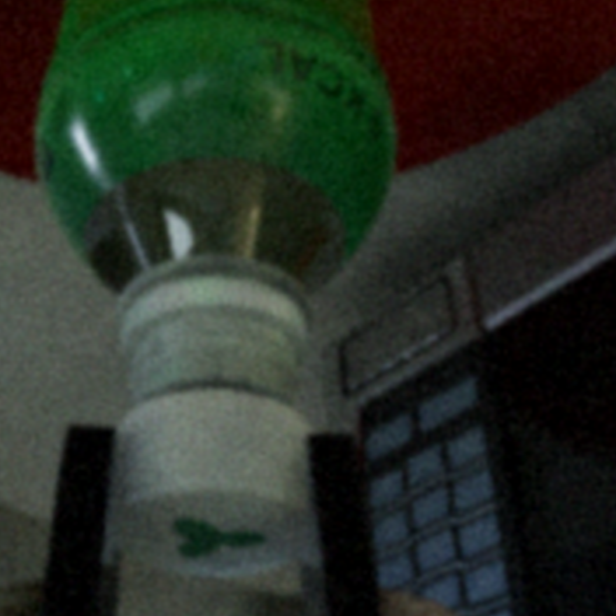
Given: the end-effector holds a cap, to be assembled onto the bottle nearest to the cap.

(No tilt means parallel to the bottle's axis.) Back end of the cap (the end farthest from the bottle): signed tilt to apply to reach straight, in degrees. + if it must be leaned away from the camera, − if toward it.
2°

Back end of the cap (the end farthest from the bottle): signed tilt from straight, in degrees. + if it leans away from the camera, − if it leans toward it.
-2°

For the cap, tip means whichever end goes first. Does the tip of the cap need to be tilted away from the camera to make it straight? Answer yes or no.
no

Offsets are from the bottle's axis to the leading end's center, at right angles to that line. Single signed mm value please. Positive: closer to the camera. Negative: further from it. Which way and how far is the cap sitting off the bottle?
3.2

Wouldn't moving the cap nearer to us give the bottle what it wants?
No

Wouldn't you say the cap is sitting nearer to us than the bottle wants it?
Yes
